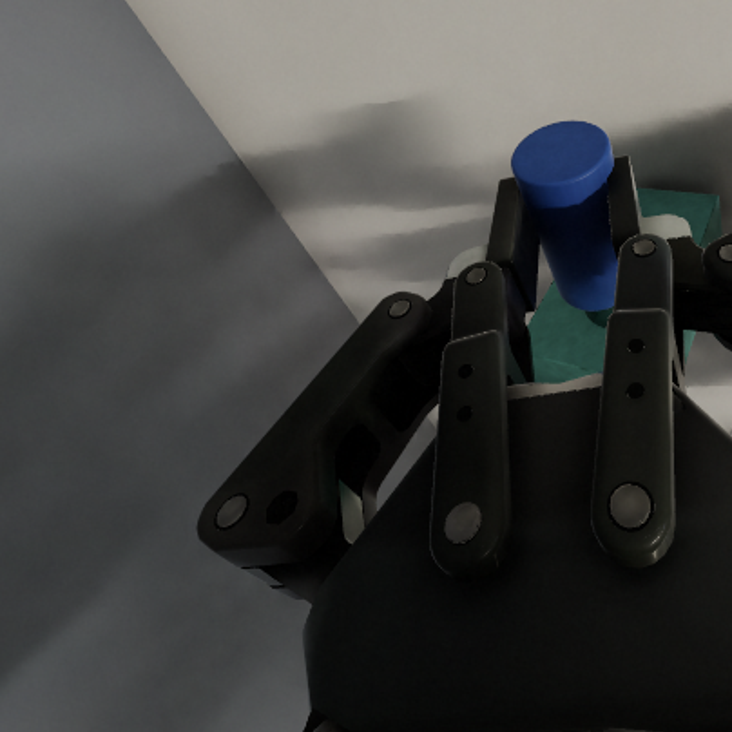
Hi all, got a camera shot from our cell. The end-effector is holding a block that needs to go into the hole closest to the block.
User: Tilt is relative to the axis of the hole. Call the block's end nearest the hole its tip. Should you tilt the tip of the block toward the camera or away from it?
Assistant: toward
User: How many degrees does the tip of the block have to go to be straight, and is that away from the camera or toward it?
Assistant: 5°, toward the camera
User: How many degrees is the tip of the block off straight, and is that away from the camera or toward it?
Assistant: 5°, away from the camera
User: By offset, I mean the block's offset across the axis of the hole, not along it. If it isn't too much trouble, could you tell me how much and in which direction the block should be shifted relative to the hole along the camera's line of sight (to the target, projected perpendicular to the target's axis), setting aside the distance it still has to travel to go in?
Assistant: 7.0 mm away from the camera
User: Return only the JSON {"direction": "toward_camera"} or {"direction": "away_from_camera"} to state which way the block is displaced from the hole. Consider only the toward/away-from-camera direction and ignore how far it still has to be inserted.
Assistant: {"direction": "toward_camera"}
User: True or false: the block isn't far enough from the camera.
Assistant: True
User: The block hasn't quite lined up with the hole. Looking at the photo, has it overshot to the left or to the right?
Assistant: It has overshot to the left.
